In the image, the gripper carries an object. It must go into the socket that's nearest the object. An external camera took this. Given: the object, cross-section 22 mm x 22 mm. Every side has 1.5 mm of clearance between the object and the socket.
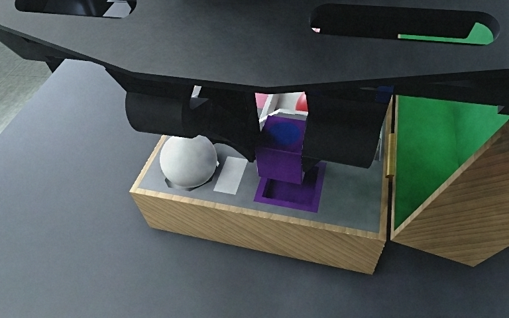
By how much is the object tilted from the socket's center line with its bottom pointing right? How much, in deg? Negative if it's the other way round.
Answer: 0
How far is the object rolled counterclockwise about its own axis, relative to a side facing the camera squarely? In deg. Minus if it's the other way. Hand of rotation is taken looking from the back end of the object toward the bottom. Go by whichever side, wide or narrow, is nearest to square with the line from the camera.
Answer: -16
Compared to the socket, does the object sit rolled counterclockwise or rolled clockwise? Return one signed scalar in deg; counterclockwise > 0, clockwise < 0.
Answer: -1
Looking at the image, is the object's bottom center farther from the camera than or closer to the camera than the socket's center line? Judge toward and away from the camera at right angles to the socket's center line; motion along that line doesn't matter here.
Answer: farther
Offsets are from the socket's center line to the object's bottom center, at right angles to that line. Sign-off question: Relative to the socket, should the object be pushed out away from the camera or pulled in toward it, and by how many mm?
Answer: In toward the camera, 3.7 mm
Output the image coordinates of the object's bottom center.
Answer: (284, 164)
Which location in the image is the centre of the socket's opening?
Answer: (291, 181)
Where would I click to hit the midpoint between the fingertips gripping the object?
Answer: (286, 143)
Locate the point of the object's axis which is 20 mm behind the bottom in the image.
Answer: (284, 136)
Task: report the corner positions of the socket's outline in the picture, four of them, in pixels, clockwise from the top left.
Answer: (273, 159), (319, 167), (311, 206), (260, 196)
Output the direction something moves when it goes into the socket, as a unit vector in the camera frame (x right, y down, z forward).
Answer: [0.08, 0.65, 0.76]
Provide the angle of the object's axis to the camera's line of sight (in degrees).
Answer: 40°
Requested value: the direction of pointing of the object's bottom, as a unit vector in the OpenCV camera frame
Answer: [0.08, 0.65, 0.75]
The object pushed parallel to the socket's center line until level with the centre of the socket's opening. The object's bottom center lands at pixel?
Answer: (285, 176)
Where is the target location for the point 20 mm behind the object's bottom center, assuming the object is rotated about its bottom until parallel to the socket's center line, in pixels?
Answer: (284, 136)
